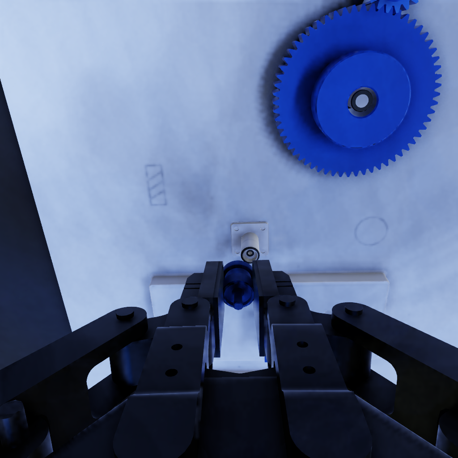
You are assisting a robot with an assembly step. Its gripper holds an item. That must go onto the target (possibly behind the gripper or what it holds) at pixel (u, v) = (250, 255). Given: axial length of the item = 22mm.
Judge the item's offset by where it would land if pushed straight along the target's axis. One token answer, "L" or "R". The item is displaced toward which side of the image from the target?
L
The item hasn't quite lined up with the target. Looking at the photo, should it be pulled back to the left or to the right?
It should be pulled back to the right.
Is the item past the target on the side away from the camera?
Yes
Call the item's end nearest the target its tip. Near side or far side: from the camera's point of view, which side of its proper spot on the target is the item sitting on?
Far side
